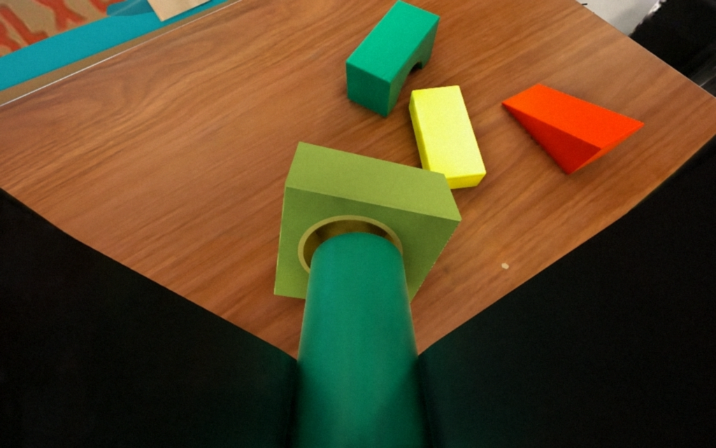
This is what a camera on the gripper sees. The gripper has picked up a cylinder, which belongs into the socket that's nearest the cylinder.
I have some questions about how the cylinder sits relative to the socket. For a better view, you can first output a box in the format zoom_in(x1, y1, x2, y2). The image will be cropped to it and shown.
zoom_in(120, 68, 500, 448)
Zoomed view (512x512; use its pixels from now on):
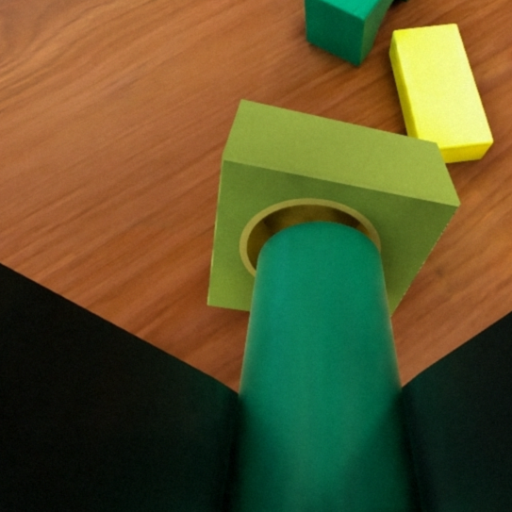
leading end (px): x=319, y=264
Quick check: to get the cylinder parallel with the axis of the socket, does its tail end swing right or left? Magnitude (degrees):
left, 1°
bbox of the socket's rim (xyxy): [246, 204, 373, 292]
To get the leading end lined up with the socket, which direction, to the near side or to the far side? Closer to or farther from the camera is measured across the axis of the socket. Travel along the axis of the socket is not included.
near side
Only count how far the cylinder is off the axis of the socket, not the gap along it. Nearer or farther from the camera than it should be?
farther
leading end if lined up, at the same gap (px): x=310, y=257
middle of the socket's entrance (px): x=310, y=253
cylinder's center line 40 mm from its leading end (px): x=319, y=444
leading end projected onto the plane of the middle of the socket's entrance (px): x=319, y=259
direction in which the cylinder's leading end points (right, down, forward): [0.00, -0.67, 0.74]
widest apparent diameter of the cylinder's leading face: 123 px
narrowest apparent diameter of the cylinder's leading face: 81 px
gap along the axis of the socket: 1.6 mm
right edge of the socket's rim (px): x=373, y=254
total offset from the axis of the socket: 3.1 mm
